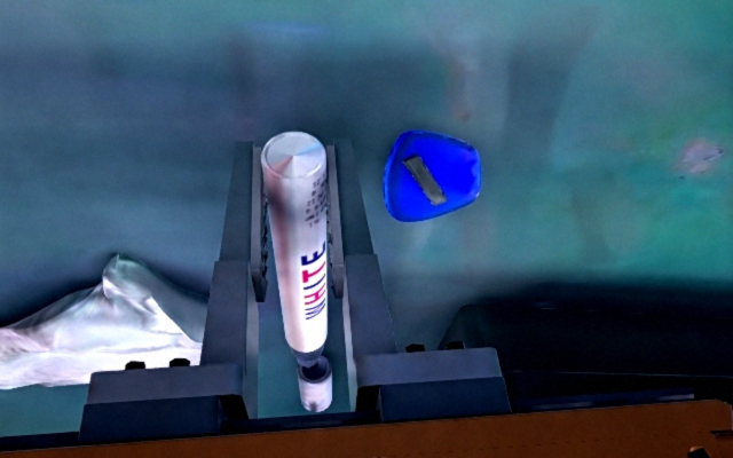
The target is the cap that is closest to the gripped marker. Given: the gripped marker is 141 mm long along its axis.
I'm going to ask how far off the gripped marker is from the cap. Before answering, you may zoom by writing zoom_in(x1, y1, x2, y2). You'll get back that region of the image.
zoom_in(250, 300, 370, 420)
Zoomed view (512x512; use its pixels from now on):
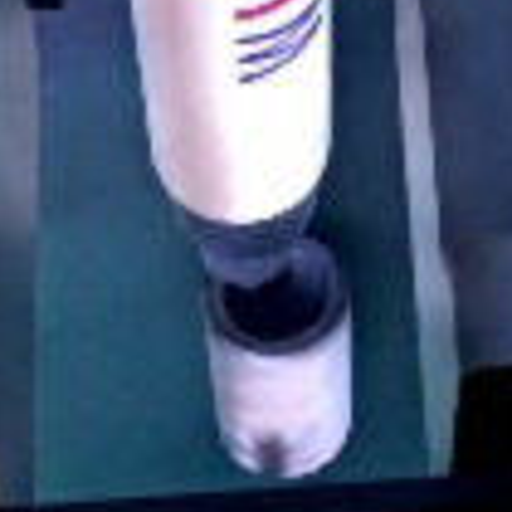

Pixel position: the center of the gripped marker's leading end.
[251, 282]

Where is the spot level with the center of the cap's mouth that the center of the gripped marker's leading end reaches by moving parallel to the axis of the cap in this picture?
[253, 315]

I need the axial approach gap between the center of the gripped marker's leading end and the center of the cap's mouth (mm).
6.8 mm

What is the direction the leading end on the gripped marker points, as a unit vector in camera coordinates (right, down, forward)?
[-0.05, 0.56, 0.83]

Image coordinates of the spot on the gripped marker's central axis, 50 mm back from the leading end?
[235, 65]

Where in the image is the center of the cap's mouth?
[276, 292]

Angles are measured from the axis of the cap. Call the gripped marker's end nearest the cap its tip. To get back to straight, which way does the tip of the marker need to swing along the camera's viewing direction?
Toward the camera

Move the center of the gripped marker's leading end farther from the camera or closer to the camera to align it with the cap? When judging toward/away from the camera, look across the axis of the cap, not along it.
Farther

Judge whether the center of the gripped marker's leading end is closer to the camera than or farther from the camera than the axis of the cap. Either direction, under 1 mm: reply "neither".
Closer

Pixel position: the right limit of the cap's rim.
[329, 287]

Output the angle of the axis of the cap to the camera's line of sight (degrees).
30 degrees
